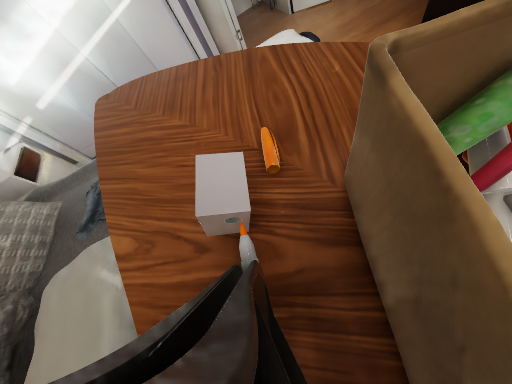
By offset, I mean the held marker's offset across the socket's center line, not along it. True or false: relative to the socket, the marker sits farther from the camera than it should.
False
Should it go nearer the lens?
No
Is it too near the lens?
Yes
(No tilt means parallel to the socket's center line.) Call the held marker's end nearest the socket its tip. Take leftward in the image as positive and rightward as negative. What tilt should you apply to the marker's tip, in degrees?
-6°
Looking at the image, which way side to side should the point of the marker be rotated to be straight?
Right
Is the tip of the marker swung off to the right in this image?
No.
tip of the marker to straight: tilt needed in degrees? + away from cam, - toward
+14°
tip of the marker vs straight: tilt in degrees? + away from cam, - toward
-14°
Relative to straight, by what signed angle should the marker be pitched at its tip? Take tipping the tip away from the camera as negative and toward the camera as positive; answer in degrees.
-14°
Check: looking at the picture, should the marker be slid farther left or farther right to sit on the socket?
Farther left
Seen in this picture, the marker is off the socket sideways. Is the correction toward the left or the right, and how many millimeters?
Toward the left, 5.5 mm
